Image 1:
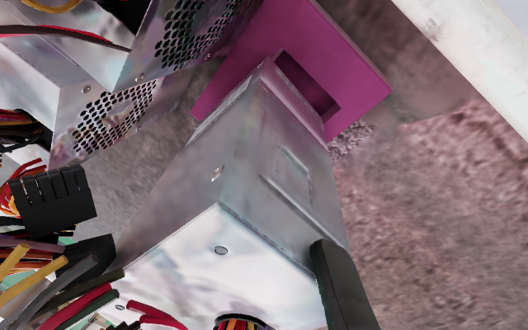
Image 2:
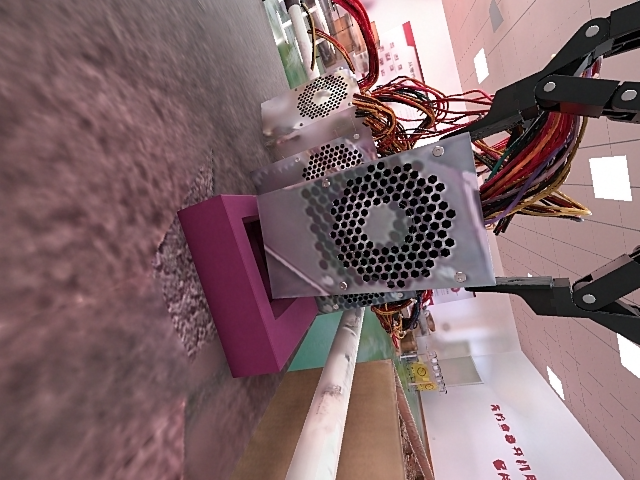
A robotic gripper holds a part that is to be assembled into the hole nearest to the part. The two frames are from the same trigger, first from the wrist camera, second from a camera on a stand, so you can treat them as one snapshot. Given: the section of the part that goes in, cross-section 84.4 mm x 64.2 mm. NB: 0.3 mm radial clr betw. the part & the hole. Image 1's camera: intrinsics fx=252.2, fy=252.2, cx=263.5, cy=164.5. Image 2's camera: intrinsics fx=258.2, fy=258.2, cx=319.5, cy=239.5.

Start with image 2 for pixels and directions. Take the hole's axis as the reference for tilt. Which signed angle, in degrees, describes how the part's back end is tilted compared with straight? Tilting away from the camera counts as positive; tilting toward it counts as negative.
-11°

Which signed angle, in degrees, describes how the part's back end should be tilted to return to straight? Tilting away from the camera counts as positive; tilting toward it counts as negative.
+11°

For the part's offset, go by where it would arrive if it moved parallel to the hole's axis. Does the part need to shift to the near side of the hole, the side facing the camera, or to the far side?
near

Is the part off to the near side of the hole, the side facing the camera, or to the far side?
far

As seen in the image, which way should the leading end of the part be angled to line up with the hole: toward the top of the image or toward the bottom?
bottom

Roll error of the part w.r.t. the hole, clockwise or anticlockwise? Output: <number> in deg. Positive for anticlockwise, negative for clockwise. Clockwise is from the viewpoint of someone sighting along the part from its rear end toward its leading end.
-7

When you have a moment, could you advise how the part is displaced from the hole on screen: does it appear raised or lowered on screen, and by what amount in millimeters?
Raised, 11.3 mm

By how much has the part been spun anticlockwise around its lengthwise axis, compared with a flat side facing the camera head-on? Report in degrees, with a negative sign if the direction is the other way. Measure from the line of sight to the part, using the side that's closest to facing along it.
-1
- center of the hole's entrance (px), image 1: (276, 115)
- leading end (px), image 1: (257, 121)
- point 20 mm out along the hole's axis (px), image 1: (269, 124)
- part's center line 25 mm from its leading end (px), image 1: (253, 135)
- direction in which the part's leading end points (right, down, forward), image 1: [0.09, -0.58, 0.81]
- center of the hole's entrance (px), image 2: (276, 260)
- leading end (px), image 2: (286, 244)
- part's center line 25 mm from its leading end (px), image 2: (310, 240)
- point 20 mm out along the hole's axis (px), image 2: (296, 254)
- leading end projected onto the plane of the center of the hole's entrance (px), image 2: (276, 247)
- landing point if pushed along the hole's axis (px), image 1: (261, 116)

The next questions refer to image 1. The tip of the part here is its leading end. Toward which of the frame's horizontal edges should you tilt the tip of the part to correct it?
Toward the bottom edge

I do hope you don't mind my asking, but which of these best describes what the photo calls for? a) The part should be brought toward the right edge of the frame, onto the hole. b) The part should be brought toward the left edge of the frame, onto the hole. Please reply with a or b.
a

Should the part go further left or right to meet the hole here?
right
